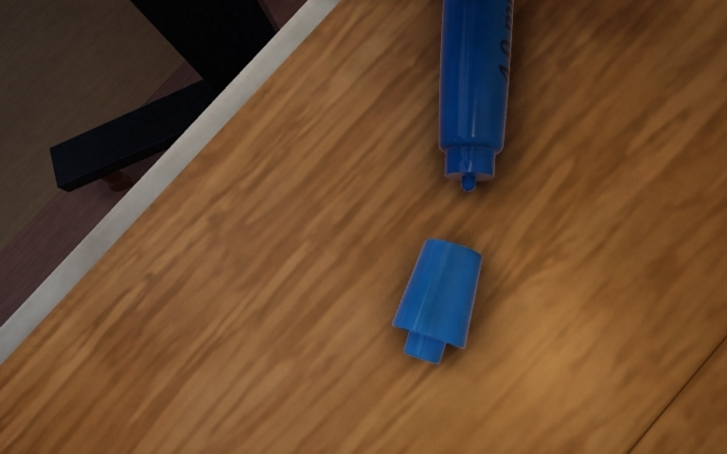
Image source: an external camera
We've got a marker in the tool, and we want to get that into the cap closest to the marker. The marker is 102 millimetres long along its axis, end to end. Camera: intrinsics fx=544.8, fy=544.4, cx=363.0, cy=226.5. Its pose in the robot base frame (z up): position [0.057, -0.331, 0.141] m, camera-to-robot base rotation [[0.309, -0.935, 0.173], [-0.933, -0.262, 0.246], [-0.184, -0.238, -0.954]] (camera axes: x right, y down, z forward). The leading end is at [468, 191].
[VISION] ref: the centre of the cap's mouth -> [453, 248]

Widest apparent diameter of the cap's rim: 54 px
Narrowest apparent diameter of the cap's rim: 10 px
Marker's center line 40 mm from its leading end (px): [476, 38]
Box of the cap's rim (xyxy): [428, 239, 479, 257]
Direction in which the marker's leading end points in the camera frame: [-0.07, 0.99, -0.09]
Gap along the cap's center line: 15.4 mm
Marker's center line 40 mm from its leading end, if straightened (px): [510, 51]
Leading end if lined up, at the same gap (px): [471, 189]
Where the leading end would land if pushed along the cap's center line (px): [451, 249]
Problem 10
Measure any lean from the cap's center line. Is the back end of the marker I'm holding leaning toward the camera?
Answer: Yes.
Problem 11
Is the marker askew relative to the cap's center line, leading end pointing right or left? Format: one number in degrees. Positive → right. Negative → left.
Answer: 13
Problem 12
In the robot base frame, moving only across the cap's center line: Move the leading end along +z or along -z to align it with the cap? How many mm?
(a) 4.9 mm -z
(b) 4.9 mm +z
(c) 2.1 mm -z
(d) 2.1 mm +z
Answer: d
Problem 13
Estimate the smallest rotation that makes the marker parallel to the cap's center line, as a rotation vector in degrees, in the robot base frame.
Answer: [0, 8, -13]
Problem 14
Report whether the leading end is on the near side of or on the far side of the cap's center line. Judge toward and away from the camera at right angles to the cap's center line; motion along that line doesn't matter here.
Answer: Far side
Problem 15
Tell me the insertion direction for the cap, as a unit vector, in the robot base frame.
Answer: [-1.00, 0.00, 0.00]
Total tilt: 15 degrees
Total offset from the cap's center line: 2.3 mm
